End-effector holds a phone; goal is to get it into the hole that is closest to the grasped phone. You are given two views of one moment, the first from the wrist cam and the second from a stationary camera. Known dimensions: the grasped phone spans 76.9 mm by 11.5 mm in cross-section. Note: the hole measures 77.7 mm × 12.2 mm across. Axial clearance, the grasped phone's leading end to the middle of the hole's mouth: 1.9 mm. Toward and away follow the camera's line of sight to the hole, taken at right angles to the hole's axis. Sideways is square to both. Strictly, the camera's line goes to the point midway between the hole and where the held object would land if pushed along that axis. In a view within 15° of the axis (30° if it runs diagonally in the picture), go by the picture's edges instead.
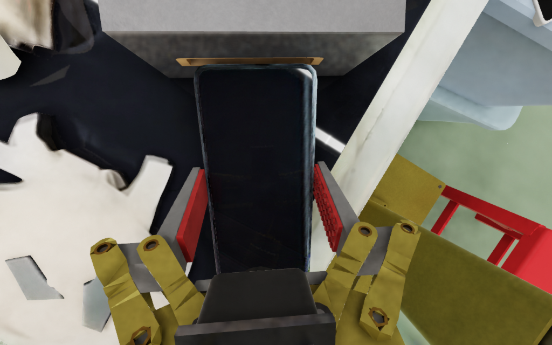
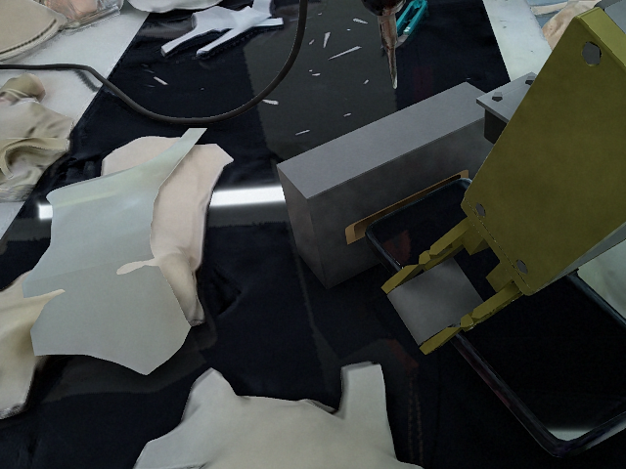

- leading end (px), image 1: [255, 64]
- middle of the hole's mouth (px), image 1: [251, 61]
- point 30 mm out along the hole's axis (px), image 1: [254, 110]
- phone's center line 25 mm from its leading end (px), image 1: [257, 106]
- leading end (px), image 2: [413, 205]
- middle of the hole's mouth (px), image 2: [409, 205]
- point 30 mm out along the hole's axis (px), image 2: [438, 232]
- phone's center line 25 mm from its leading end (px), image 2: [438, 230]
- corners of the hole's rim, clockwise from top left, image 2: [353, 224], [460, 172], [460, 188], [355, 239]
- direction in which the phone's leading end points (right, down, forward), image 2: [-0.47, -0.61, 0.64]
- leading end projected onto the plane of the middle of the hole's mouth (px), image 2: [411, 204]
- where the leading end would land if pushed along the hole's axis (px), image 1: [255, 61]
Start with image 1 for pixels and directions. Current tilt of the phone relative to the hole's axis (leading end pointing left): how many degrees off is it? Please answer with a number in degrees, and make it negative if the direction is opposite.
-0.3
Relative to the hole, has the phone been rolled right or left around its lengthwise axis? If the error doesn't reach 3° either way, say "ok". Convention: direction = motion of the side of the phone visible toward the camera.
ok
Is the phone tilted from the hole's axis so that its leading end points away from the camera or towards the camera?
towards
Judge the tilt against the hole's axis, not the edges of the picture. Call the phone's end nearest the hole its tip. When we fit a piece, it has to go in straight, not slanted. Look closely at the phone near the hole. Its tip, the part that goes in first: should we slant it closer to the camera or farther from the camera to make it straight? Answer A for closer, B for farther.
B
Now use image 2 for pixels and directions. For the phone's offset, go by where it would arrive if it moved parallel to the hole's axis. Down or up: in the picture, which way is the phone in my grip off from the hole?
up
